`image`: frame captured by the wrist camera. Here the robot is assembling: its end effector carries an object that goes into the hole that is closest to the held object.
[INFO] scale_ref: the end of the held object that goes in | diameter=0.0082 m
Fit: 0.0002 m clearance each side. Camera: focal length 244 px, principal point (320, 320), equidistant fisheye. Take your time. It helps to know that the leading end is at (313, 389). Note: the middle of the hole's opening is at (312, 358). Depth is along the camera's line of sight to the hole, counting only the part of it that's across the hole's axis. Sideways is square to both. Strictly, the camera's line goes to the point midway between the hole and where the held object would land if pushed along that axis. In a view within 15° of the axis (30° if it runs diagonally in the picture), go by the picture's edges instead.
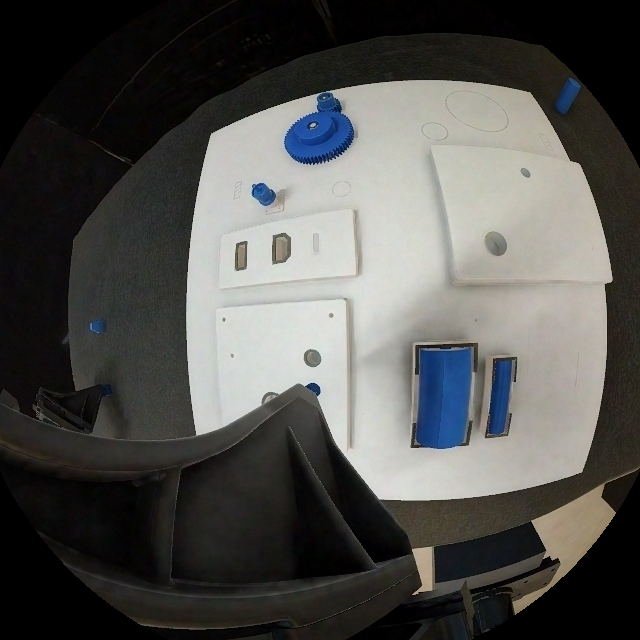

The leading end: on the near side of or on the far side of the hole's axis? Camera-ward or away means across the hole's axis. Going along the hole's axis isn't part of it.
Near side
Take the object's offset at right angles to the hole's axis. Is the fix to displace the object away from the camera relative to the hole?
Yes
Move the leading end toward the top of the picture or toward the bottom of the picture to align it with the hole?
Up
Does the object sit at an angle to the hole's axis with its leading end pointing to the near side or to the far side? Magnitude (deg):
Can't tell exactly from this view: probably between 47 degrees to the near side and 6 degrees to the far side. I'd look again from closer, or from another side.
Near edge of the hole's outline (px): (317, 355)
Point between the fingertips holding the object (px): (292, 396)
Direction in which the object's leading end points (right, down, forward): [0.32, 0.02, 0.95]
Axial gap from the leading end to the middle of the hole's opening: 36 mm
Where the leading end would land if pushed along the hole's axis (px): (331, 376)
